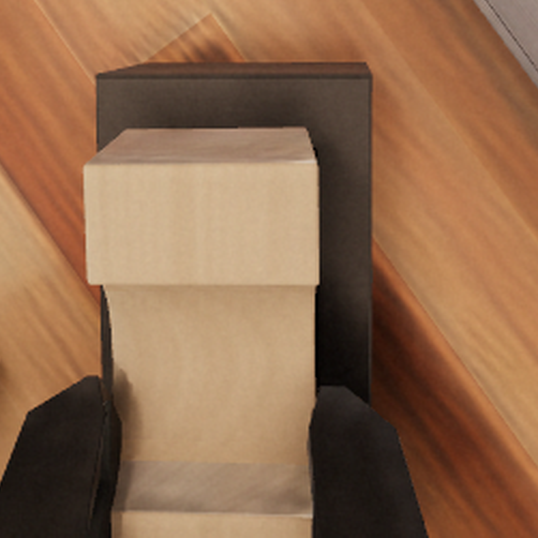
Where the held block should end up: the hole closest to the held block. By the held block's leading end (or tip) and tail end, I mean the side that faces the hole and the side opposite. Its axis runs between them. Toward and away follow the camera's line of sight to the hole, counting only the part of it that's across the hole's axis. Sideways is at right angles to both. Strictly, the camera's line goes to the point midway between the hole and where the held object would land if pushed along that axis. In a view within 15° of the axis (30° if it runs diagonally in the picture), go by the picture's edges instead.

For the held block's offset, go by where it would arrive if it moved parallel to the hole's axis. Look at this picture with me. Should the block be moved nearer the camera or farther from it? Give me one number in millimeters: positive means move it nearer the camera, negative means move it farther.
-7 mm
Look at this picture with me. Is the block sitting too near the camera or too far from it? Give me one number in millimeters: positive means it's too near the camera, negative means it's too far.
+7 mm
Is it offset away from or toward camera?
Toward
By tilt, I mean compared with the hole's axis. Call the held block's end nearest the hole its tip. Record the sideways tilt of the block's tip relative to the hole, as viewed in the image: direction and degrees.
Left, 5.0°
